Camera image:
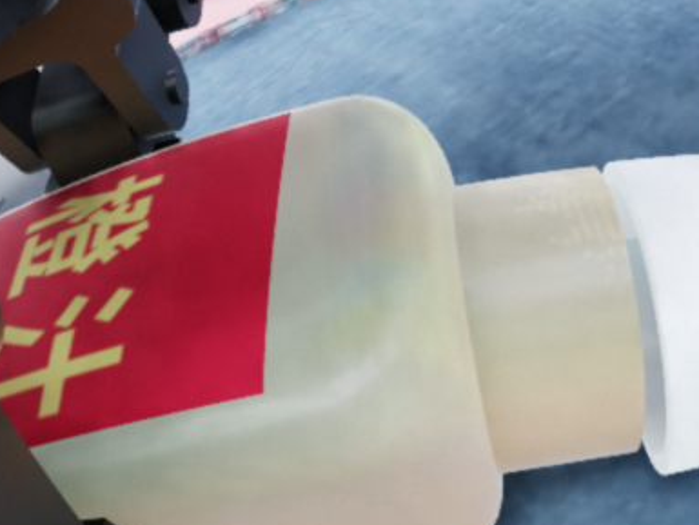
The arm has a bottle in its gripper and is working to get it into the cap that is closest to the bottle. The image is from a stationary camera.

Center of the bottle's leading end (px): (610, 309)
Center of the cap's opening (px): (631, 319)
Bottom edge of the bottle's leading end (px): (630, 449)
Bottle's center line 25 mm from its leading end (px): (406, 342)
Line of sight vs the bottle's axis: 81°
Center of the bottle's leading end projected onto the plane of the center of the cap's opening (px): (631, 306)
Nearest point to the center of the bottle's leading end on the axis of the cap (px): (611, 322)

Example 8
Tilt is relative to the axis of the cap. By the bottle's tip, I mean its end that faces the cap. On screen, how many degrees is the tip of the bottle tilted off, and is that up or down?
2°, down

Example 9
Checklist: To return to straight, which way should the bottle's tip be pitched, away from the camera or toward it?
The tip should be pitched 2° toward the camera.
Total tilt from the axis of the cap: 3°
